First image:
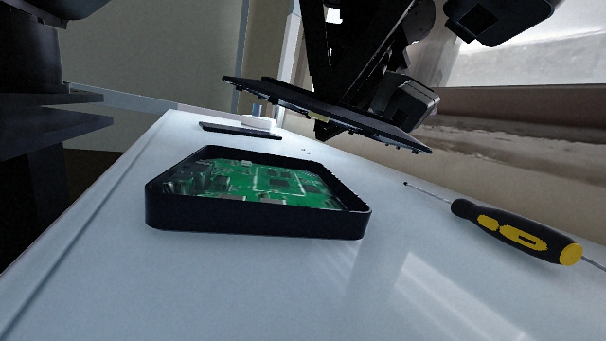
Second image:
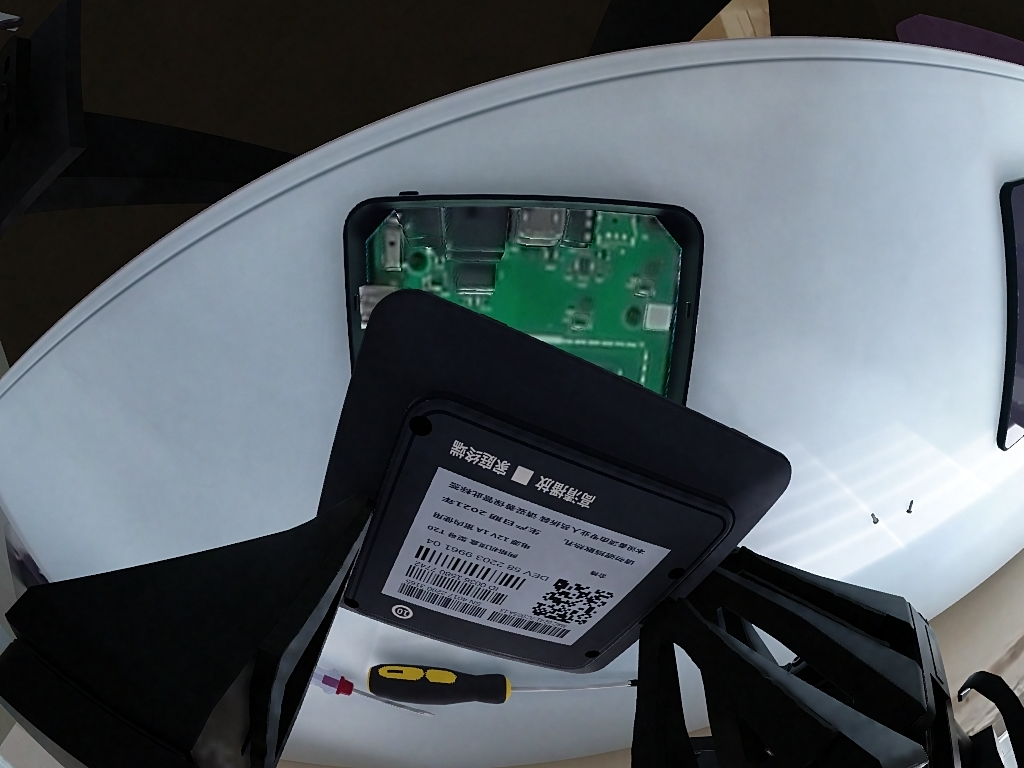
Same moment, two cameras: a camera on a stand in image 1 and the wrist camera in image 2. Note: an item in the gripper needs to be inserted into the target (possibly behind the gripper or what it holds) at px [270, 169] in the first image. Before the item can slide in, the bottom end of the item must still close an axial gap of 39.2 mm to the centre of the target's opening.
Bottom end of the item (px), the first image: x=325, y=124
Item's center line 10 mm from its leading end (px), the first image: x=330, y=110
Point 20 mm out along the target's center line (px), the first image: x=275, y=142
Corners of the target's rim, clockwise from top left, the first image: x=139, y=190, x=208, y=144, x=318, y=161, x=376, y=213
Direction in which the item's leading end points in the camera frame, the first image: [-0.33, 0.91, 0.24]
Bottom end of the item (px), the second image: x=523, y=542
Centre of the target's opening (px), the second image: x=521, y=376
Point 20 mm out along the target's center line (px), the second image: x=522, y=400
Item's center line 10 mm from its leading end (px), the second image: x=522, y=571
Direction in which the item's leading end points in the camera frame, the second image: [0.04, -0.45, 0.89]
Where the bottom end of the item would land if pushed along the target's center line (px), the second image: x=522, y=469
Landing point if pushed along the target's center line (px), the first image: x=313, y=175
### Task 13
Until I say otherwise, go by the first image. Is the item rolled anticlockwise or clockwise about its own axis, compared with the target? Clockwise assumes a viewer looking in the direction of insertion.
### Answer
Clockwise
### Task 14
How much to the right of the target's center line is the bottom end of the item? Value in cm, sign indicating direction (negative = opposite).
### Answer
3.21
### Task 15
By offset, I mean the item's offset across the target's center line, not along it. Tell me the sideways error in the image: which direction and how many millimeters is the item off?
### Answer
Right, 32.1 mm
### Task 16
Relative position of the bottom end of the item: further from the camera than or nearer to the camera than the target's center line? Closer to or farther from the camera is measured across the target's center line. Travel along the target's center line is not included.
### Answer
Further
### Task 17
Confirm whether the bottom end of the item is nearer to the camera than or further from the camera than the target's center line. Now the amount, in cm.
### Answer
Further, 0.82 cm
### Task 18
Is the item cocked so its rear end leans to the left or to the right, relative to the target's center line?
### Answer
Right
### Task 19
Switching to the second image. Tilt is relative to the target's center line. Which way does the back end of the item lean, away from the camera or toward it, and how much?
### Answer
Away from the camera, 7 degrees.
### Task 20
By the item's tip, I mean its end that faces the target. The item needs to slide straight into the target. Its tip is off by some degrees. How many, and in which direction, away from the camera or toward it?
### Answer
7 degrees, toward the camera.
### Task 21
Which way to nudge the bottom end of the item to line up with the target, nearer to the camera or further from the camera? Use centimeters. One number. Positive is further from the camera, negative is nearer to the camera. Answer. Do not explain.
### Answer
-3.31
